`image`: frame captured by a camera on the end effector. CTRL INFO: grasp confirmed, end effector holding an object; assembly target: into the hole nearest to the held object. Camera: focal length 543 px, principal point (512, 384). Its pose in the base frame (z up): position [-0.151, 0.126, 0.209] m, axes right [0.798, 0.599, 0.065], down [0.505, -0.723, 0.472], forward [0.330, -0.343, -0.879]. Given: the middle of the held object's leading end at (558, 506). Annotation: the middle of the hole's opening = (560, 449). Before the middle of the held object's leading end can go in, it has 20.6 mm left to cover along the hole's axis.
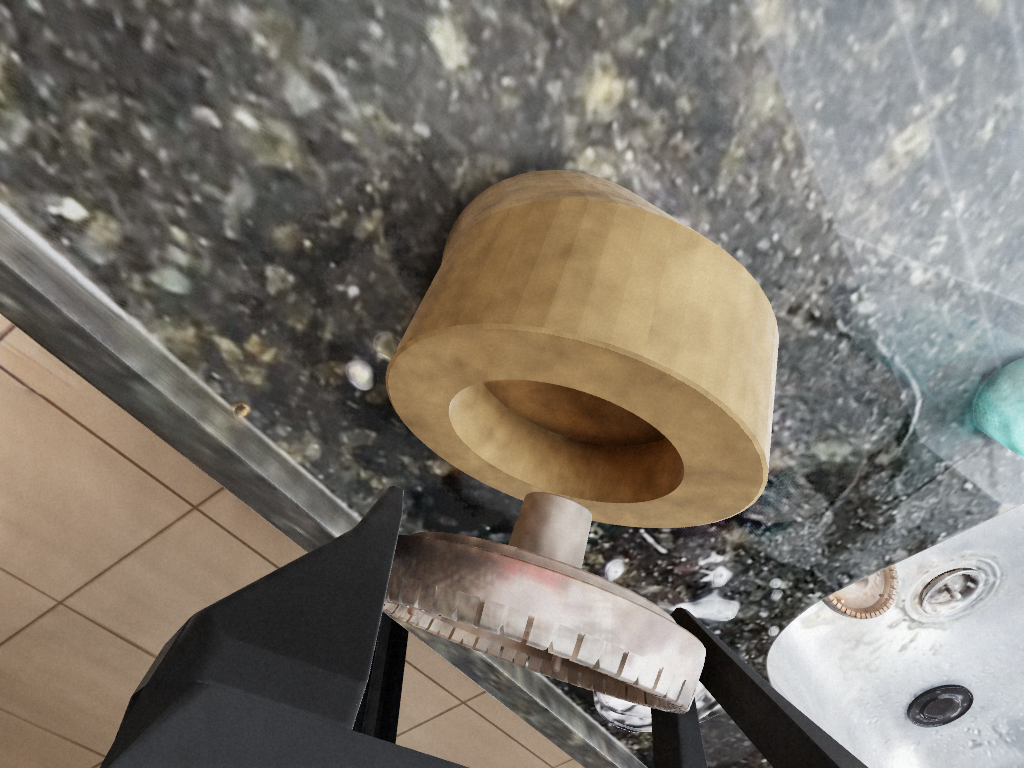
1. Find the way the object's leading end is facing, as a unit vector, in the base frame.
[-0.02, 0.61, -0.79]

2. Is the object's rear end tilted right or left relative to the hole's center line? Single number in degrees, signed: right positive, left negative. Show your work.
Leading end at (558, 506)
30 mm back along its center line: (526, 619)
If it were straight, that would be at (526, 619)
The difference has a component of 0.7 px right
At about 4.11 px/mm, that's 0.7 / 4.11 = 0.2 mm
Its rear end leans asin(0.2 / 30) = 0° that way
Final answer: 0

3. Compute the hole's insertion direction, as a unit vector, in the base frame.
[0.00, 0.60, -0.80]

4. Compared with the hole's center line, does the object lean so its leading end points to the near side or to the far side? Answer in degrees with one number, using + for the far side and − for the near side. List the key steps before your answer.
Leading end at (558, 506)
30 mm back along its center line: (526, 619)
If it were straight, that would be at (526, 619)
The difference has a component of 0.4 px to the far side
At about 0.62 px/mm, that's 0.4 / 0.62 = 0.6 mm
Its rear end leans asin(0.6 / 30) = 1° that way, so its leading end points to the near side
Final answer: -1

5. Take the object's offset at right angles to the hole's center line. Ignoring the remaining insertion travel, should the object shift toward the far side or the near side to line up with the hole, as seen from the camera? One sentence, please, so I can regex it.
It should shift toward the far side.

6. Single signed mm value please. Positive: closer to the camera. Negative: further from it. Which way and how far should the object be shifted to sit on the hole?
-9.0

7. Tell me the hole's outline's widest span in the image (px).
244 px

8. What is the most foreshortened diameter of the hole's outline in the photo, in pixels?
105 px

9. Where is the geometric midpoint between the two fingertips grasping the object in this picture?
(536, 567)

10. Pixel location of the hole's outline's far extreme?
(549, 490)

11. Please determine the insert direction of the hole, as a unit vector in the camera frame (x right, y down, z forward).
[0.31, -0.81, 0.50]

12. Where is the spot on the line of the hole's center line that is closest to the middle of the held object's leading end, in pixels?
(541, 512)

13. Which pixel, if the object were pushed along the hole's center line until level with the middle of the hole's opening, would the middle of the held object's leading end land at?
(577, 441)
